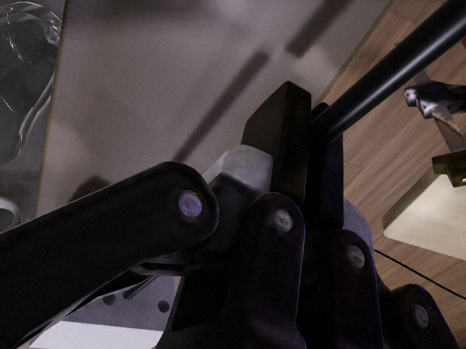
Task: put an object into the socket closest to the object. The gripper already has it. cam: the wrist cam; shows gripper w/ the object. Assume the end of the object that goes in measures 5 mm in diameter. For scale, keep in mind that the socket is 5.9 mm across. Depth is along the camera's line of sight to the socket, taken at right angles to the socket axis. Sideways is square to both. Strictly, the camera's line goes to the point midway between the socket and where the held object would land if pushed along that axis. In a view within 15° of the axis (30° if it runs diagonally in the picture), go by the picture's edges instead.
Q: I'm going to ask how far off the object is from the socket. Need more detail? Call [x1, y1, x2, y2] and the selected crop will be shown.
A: [80, 249, 180, 349]
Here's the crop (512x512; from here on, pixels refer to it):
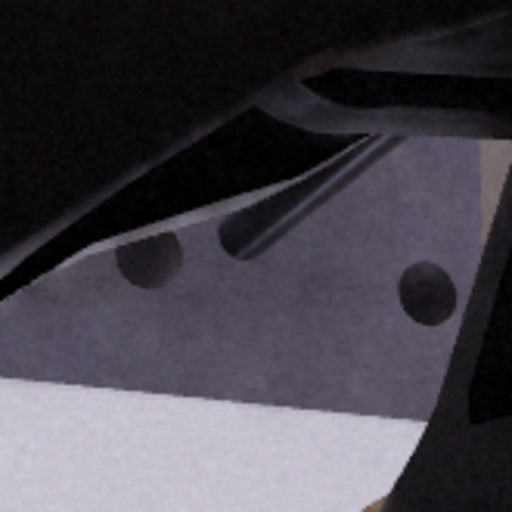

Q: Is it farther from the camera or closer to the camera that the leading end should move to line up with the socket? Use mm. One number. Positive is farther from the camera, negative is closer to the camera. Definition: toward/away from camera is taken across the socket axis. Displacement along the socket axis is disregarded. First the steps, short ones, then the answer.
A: Leading end at (240,237), socket at (149,254)
Gap along the axis ≈ 4.6 mm
Pushed straight in, it lands at (216,257)
Its miss has a component of 49.9 px farther from the camera
Scale that way ≈ 11.08 px/mm
Offset = 49.9 / 11.08 = 4.5 mm
So: -4.5

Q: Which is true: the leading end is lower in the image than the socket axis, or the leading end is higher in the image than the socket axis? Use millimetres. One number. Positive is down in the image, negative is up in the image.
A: 3.9

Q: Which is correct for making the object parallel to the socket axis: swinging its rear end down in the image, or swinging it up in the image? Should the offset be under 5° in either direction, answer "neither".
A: neither

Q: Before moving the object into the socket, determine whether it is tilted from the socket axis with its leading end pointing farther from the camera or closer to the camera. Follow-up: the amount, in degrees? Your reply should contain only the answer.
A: farther, 4°
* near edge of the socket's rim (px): (123,276)
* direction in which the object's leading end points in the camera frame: [-0.55, 0.52, 0.66]
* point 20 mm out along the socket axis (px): (254,160)
